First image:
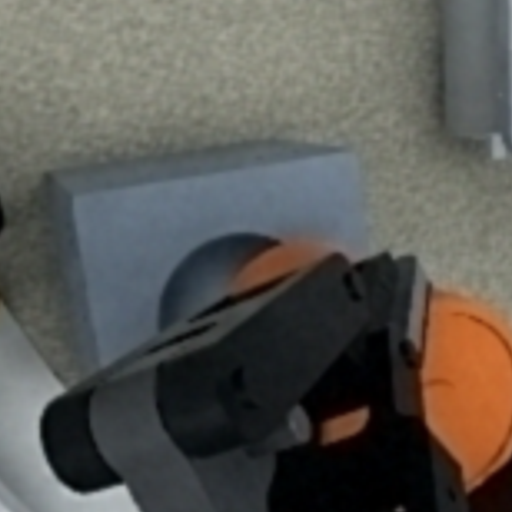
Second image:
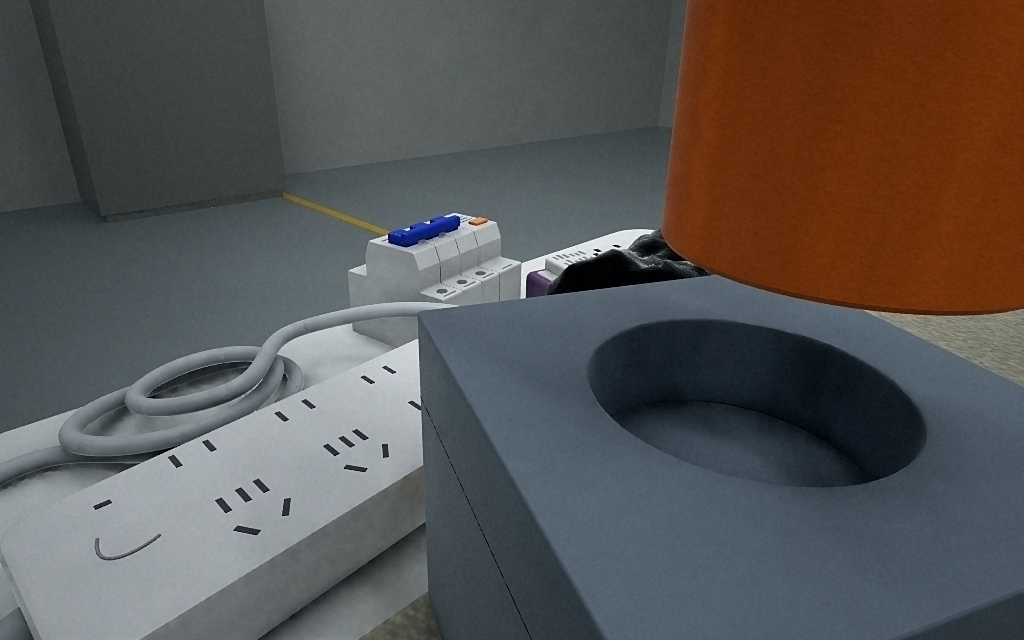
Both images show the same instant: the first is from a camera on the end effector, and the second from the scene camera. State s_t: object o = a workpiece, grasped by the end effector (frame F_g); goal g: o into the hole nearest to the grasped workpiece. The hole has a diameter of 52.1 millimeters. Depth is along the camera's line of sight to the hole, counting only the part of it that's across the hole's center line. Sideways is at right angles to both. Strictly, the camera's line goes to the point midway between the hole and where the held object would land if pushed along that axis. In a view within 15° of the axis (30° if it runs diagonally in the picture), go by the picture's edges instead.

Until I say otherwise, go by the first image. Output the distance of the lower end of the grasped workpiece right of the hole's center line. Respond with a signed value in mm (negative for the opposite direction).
+9.3
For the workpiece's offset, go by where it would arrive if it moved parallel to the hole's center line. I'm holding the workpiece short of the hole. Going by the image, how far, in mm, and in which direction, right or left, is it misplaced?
9.3 mm, right
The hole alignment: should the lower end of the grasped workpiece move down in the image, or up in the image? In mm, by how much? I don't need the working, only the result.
down, 3.4 mm
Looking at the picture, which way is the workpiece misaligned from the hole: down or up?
Up
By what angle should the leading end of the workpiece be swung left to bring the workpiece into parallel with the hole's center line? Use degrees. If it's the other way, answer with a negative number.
+1
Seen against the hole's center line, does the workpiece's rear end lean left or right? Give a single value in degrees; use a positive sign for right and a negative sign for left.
-1
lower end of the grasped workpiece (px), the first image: [301, 323]
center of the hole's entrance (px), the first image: [241, 317]
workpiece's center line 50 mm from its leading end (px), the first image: [374, 371]
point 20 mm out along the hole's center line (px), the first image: [262, 333]
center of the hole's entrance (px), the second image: [745, 383]
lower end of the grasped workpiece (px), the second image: [838, 248]
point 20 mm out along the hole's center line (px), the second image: [768, 271]
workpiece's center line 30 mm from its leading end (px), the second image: [893, 8]
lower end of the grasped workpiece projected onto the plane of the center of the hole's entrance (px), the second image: [797, 411]
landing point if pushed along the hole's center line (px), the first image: [270, 304]
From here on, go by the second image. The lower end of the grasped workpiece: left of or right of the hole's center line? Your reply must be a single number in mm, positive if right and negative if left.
+8.5
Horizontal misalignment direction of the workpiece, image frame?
right
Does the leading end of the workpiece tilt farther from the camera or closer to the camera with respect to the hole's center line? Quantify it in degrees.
closer, 1°
